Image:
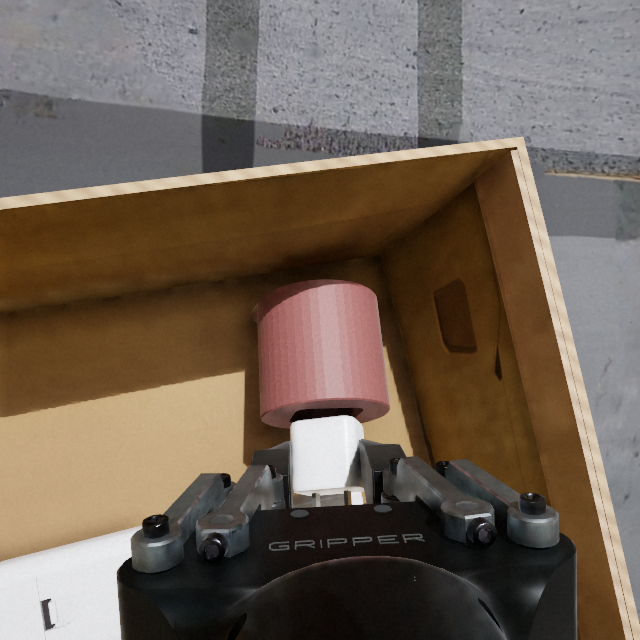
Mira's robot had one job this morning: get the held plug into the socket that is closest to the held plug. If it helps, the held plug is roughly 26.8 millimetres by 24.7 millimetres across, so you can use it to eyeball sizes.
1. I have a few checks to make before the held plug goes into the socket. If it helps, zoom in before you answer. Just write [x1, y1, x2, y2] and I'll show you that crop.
[250, 370, 400, 520]
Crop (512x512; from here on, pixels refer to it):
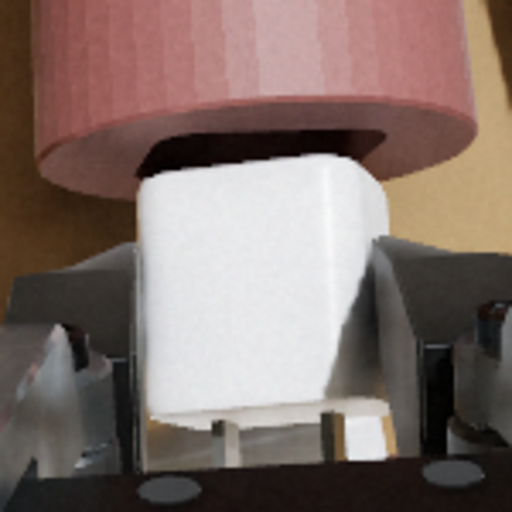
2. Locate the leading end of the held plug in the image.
[262, 178]
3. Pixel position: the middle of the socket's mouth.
[258, 156]
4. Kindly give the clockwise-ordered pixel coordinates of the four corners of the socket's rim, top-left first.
[161, 133], [398, 127], [343, 176], [128, 183]
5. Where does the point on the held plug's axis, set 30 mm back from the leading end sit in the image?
[279, 439]
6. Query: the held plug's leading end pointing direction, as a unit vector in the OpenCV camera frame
[-0.06, -0.93, 0.37]
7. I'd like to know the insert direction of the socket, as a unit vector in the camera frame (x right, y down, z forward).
[-0.07, -0.92, 0.38]
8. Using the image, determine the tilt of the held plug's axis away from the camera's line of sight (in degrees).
78.8°
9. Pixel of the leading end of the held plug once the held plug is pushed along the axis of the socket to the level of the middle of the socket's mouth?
[260, 147]
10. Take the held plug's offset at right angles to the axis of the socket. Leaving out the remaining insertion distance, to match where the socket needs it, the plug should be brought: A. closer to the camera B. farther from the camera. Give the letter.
B
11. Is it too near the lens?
Yes
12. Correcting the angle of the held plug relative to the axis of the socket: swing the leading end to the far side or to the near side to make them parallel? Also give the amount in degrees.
Far side, 0.6°
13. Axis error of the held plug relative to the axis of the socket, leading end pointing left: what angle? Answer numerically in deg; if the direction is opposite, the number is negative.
-0.8
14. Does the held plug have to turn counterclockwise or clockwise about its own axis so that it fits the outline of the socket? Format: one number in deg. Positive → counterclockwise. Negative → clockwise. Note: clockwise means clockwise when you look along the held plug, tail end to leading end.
-26.9
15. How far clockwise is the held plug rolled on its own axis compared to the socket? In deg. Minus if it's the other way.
-26.9
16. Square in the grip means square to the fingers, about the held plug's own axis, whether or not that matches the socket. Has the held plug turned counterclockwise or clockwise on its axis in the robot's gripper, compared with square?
Counterclockwise
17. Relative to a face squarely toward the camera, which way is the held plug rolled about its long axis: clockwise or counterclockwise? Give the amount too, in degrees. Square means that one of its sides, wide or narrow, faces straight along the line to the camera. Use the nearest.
Counterclockwise, 14.1°
